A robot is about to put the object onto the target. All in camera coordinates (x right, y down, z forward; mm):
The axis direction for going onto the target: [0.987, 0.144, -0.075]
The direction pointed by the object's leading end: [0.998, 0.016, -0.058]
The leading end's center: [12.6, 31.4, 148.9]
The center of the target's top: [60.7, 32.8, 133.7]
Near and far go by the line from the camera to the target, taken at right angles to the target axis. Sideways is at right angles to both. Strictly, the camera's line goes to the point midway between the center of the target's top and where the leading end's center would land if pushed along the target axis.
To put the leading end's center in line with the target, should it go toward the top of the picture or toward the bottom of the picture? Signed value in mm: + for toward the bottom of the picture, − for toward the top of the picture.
-3

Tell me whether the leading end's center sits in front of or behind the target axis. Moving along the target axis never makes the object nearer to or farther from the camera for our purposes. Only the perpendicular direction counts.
behind

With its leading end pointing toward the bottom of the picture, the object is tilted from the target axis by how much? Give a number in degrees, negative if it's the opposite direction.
-7.4
